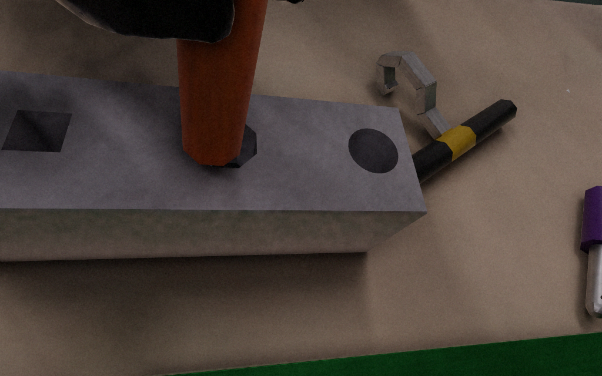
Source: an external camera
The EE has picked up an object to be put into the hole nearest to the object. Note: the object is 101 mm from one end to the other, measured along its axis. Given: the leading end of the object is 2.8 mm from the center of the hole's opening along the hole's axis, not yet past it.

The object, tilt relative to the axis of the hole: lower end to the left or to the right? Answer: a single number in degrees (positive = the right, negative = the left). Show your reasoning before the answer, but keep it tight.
Lower end at (212, 144)
20 mm back along its center line: (216, 88)
If it were straight, that would be at (209, 93)
The difference has a component of 6.6 px to the right
At about 4.62 px/mm, that's 6.6 / 4.62 = 1.4 mm
Its tail end leans asin(1.4 / 20) = 4° that way, so its lower end points to the left
Answer: -4
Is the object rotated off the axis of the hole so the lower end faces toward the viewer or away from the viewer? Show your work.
Lower end at (212, 144)
20 mm back along its center line: (216, 88)
If it were straight, that would be at (209, 93)
The difference has a component of 5.9 px away from the viewer
At about 3.37 px/mm, that's 5.9 / 3.37 = 1.8 mm
Its tail end leans asin(1.8 / 20) = 5° that way, so its lower end points toward the viewer
Answer: Toward
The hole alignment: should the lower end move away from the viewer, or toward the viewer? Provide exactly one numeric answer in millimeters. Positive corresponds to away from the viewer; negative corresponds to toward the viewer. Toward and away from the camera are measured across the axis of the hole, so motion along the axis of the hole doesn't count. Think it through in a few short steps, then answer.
Lower end at (212, 144), hole at (226, 141)
Gap along the axis ≈ 2.8 mm
Pushed straight in, it lands at (212, 149)
Its miss has a component of 8.1 px toward the viewer
Scale that way ≈ 2.86 px/mm
Offset = 8.1 / 2.86 = 2.8 mm
Answer: 2.8
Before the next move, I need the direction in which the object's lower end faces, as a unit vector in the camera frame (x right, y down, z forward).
[-0.27, 0.52, 0.81]
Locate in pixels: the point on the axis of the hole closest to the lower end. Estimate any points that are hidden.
(226, 136)
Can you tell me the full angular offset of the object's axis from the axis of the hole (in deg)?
6
